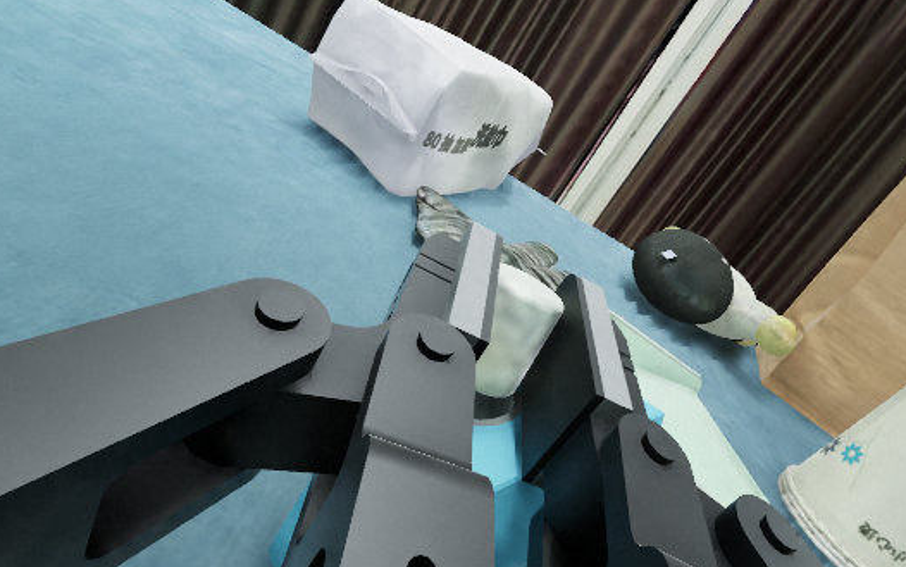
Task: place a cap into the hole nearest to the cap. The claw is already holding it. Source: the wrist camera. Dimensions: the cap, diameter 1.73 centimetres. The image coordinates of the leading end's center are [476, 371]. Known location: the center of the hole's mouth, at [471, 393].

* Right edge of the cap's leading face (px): [513, 391]
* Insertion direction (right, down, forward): [-0.19, 0.95, 0.24]
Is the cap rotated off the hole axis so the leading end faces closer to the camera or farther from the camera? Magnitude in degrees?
2 deg closer
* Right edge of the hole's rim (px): [514, 402]
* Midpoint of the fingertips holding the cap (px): [512, 306]
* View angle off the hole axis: 60 deg
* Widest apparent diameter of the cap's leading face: 85 px
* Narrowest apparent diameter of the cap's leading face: 35 px
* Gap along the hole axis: 0.006 m
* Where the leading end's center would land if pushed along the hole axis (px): [471, 395]
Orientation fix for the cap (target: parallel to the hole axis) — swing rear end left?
Yes
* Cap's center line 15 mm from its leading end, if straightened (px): [489, 304]
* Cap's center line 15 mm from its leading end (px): [512, 311]
